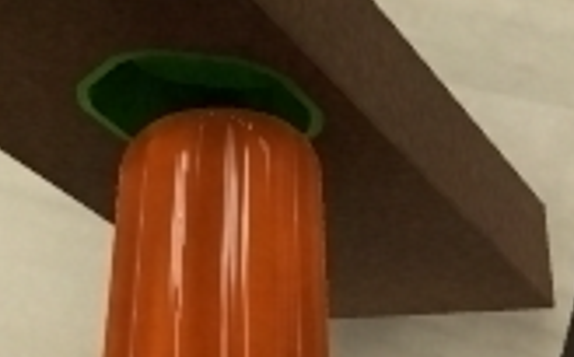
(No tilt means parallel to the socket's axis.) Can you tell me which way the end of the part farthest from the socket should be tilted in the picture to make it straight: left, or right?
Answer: Left

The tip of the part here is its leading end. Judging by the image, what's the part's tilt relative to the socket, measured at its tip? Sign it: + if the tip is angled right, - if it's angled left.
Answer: -5.6°

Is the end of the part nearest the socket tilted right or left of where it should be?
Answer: left

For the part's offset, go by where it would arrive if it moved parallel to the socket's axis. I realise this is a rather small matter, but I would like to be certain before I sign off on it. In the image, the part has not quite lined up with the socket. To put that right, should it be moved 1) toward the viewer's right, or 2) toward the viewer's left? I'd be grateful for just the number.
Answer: 2

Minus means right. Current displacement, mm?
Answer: -4 mm
